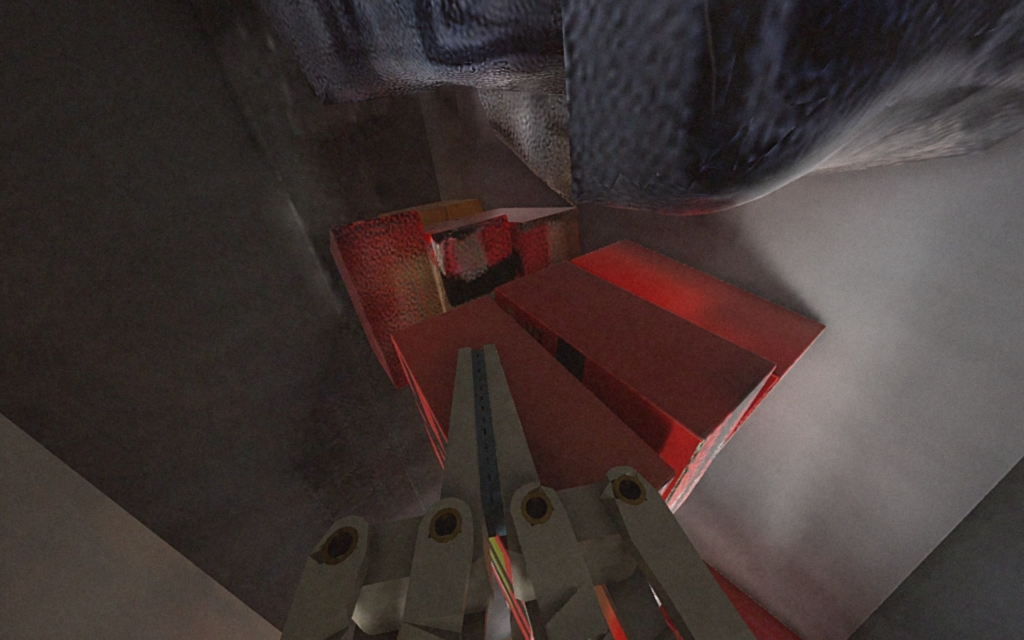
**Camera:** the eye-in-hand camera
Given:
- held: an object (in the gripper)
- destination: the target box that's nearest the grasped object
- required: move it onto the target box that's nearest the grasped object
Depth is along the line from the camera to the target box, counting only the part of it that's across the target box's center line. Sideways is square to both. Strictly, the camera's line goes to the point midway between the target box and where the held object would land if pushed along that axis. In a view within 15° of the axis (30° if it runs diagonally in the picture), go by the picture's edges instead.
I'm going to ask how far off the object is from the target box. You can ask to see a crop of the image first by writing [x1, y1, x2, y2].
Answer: [430, 110, 960, 640]
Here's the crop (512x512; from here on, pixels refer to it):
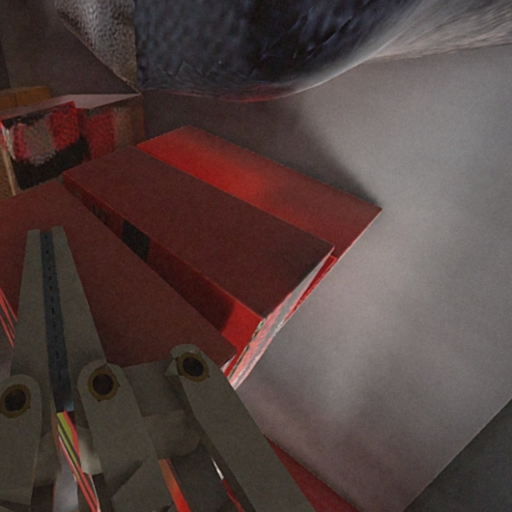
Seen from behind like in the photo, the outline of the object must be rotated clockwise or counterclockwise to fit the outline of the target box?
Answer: counterclockwise
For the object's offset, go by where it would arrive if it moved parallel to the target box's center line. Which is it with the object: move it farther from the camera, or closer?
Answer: Move it closer to the camera, 5.9 mm.
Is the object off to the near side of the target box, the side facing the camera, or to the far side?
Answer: far
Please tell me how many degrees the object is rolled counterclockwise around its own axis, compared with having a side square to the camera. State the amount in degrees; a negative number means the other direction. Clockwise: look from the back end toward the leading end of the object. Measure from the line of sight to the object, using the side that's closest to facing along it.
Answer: 24
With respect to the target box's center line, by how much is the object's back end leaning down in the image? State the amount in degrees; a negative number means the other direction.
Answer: -2
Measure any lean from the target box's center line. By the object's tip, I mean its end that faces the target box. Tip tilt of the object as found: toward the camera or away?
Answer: As found, the tip is tilted 3° toward the camera.
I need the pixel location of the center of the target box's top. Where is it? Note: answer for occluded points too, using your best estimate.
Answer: [125, 302]
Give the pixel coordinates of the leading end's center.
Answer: [115, 309]
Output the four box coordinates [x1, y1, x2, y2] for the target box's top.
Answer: [61, 170, 266, 440]
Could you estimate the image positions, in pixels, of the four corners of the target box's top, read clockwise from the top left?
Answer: [61, 170], [266, 320], [192, 440], [70, 295]
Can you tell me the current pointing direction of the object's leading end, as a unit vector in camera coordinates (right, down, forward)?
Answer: [0.84, -0.37, 0.41]
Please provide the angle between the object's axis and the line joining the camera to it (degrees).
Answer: 69 degrees
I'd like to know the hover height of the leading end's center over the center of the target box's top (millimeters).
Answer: 4.7 mm
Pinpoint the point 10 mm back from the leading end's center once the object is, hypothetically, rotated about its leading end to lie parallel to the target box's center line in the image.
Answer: [102, 318]
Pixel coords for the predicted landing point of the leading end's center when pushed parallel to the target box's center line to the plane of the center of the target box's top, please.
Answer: [121, 305]
